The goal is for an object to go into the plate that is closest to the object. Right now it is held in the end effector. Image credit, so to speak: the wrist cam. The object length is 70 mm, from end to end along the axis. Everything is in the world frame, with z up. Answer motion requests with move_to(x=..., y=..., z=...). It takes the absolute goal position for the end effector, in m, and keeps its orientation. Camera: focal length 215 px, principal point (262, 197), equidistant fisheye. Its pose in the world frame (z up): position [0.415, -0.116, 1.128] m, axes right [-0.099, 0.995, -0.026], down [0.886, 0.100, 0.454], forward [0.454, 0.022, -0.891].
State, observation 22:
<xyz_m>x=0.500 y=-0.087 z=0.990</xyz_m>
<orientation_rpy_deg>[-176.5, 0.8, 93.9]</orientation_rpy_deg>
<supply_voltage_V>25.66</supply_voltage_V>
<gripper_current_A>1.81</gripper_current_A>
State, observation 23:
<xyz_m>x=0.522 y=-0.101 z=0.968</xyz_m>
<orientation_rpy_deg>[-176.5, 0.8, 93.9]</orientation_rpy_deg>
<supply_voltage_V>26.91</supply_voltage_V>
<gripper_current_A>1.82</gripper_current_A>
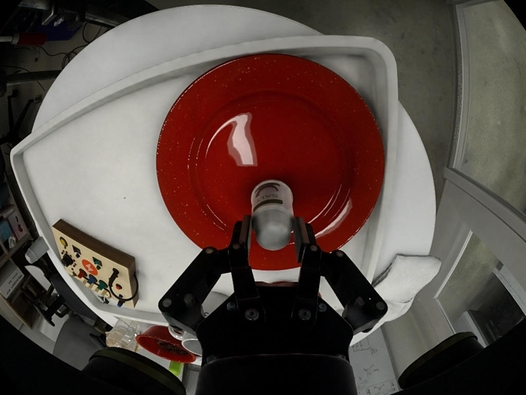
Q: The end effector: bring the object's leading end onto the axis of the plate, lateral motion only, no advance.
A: move_to(x=0.499, y=-0.106, z=0.968)

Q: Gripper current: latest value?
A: 1.82 A
